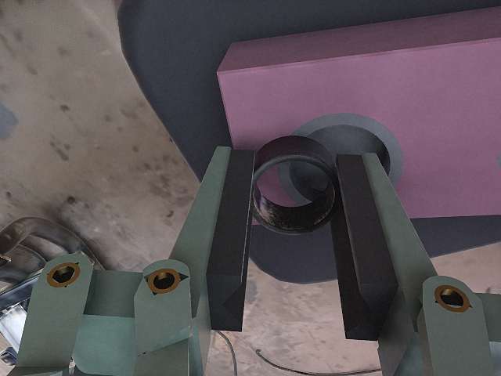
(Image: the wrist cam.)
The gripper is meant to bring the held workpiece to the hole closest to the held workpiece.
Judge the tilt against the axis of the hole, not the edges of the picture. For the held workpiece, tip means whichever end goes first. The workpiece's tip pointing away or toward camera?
away
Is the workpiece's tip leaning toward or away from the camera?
It's leaning away from the camera.
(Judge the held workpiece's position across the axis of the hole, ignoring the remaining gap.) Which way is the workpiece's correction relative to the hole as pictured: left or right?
Right
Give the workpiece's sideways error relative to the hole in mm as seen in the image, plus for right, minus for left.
-16 mm
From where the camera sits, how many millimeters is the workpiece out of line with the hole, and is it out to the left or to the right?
16 mm, to the left
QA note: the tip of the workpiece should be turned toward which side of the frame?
Right
